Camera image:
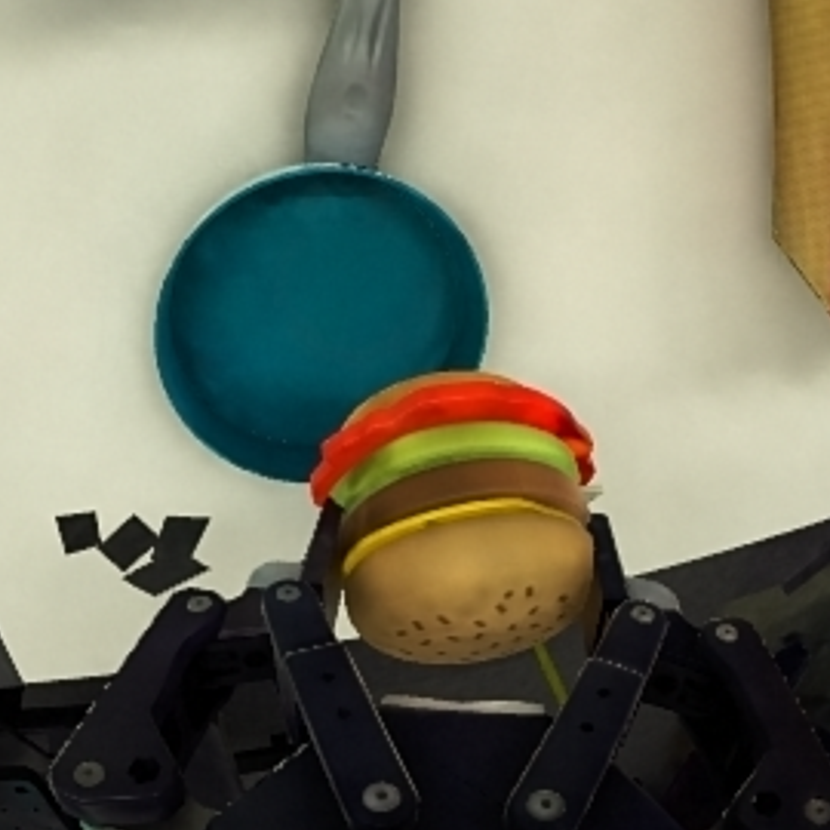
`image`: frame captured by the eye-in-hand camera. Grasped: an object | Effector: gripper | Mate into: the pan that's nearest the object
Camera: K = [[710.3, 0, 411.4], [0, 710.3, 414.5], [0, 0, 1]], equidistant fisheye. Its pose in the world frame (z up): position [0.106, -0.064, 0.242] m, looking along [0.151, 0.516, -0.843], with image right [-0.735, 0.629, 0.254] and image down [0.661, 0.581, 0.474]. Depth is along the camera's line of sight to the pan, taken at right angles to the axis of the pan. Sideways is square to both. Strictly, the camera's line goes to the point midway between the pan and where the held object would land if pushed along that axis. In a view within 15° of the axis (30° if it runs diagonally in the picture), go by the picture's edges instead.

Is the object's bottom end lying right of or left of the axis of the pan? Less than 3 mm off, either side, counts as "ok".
Right

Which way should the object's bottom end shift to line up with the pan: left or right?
Left

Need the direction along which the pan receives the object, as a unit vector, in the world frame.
[0.00, 0.00, -1.00]

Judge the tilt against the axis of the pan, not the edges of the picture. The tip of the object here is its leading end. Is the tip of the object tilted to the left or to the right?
The tip is tilted to the right.

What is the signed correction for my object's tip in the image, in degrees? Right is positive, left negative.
-14°

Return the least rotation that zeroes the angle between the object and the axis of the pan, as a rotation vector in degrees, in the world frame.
[15, -20, 0]

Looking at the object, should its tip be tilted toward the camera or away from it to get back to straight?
away

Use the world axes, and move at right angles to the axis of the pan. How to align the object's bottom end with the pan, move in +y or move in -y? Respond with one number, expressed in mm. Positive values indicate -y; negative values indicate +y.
+26

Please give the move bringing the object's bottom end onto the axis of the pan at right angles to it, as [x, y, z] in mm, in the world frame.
[11.0, -26.3, 0.0]

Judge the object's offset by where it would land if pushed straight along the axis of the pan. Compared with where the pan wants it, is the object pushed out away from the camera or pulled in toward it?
Pushed out
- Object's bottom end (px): [440, 432]
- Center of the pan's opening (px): [326, 338]
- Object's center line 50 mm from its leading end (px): [471, 591]
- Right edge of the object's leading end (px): [539, 406]
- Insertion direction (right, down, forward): [-0.25, -0.47, 0.84]
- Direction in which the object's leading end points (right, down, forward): [-0.14, -0.80, 0.59]
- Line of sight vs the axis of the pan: 24 degrees

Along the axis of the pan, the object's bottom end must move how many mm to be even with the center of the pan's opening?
Can't tell exactly at this size: probably 44 to 69 mm. A closer look would settle it.
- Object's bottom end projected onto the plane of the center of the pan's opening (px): [401, 365]
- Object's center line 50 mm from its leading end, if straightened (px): [501, 538]
